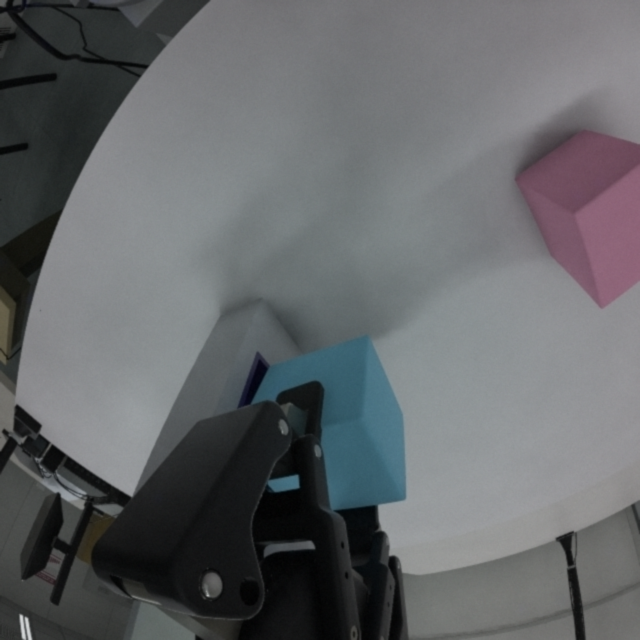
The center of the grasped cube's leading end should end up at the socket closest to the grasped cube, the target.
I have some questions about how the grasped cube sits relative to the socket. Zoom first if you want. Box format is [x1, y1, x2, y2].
[100, 270, 410, 580]
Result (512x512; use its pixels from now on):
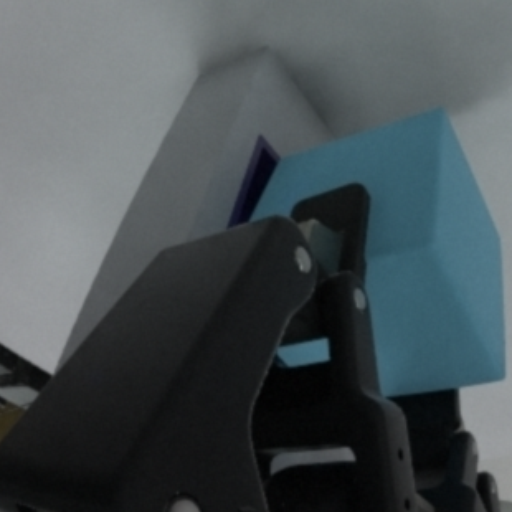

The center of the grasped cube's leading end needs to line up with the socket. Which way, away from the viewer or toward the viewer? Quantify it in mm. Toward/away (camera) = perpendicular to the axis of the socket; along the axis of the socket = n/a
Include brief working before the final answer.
Leading end at (299, 279), socket at (293, 267)
Gap along the axis ≈ 4.7 mm
Pushed straight in, it lands at (287, 281)
Its miss has a component of 8.5 px toward the viewer
Scale that way ≈ 1.63 px/mm
Offset = 8.5 / 1.63 = 5.2 mm
Answer: away, 5.2 mm

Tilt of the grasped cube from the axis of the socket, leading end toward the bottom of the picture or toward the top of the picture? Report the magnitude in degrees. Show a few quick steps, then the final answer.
Leading end at (299, 279)
50 mm back along its center line: (444, 248)
If it were straight, that would be at (443, 249)
The difference has a component of 0.9 px toward the top of the picture
At about 3.38 px/mm, that's 0.9 / 3.38 = 0.3 mm
Its rear end leans asin(0.3 / 50) = 0° that way
Answer: 0 degrees

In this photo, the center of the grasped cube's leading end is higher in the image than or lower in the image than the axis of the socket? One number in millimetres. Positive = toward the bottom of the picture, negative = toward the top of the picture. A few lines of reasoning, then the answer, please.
Leading end at (299, 279), socket at (293, 267)
Gap along the axis ≈ 4.7 mm
Pushed straight in, it lands at (287, 281)
Its miss has a component of 12.4 px toward the bottom of the picture
Scale that way ≈ 2.92 px/mm
Offset = 12.4 / 2.92 = 4.2 mm
Answer: 4.2

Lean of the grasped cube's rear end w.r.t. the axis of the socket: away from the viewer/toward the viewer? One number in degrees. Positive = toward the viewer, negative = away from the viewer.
-1

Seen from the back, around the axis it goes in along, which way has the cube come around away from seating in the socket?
Clockwise

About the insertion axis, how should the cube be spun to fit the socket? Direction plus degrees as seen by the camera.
CCW 11°
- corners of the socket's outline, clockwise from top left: (262, 145), (347, 244), (326, 383), (212, 300)
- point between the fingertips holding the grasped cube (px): (384, 264)
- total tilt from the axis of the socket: 1 degree
